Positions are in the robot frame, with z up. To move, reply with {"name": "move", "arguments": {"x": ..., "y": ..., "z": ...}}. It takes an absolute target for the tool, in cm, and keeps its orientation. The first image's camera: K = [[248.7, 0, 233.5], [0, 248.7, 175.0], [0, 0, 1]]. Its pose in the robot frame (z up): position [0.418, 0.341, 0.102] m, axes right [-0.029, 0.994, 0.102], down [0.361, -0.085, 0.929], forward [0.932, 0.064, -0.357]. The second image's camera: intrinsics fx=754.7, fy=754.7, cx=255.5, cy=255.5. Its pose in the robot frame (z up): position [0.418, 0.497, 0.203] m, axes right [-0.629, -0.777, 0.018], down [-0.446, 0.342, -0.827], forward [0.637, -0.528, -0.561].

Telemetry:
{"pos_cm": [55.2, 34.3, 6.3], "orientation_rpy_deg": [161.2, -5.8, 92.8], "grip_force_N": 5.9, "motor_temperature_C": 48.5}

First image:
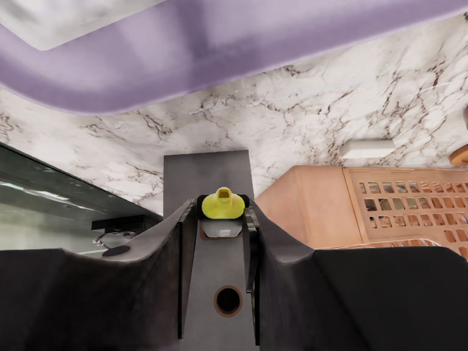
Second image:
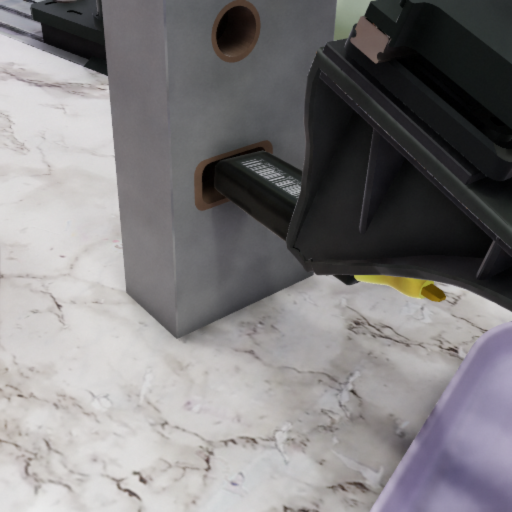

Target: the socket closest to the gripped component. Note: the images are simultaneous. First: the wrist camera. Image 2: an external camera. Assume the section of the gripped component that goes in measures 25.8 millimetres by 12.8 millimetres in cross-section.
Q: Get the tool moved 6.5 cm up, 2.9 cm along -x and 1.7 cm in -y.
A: {"name": "move", "arguments": {"x": 52.3, "y": 32.6, "z": 12.8}}
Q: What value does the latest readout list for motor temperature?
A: 48.5 C
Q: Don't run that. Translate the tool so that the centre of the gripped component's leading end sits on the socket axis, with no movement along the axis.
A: {"name": "move", "arguments": {"x": 55.2, "y": 34.4, "z": 6.0}}
